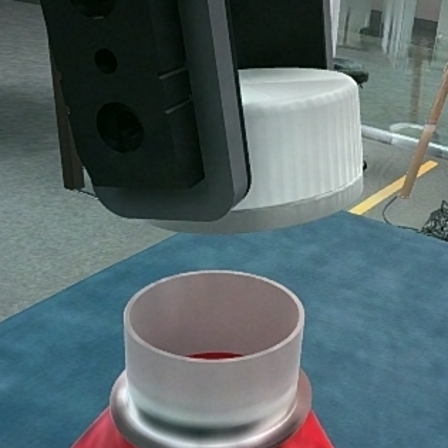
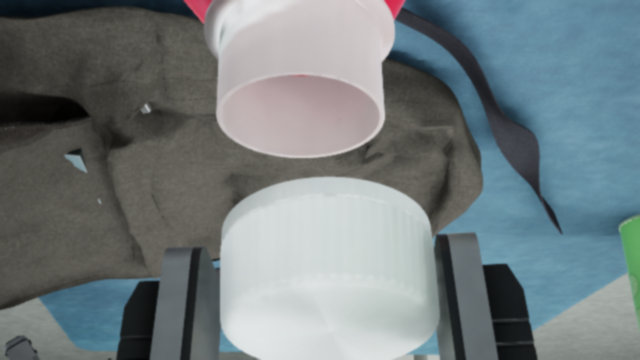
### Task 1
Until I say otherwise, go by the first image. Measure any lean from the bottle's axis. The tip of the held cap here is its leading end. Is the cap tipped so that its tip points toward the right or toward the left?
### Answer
Its tip points toward the right.

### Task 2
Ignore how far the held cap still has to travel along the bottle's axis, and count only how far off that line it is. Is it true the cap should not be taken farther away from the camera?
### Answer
Yes

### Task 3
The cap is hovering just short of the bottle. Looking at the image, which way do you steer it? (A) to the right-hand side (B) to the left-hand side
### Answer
B

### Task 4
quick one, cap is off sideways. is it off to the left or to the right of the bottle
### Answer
to the right

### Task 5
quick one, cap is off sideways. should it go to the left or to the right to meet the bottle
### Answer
to the left

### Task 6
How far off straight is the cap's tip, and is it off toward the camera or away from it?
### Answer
4.9°, toward the camera

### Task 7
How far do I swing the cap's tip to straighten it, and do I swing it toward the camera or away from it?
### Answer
4.9°, away from the camera
